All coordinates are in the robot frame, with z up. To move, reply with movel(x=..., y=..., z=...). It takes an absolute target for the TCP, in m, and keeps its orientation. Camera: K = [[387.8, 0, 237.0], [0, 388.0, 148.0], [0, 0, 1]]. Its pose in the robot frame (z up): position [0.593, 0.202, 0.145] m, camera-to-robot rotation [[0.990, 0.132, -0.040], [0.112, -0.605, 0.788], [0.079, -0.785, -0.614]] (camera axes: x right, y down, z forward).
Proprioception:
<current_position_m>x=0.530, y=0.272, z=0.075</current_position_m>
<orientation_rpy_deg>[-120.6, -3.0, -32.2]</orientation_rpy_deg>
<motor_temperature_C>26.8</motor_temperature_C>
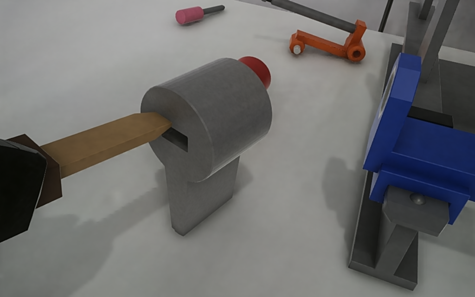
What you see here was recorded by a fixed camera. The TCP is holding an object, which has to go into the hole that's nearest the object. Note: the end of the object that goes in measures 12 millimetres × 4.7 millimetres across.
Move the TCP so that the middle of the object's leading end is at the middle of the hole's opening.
movel(x=0.534, y=0.272, z=0.067)
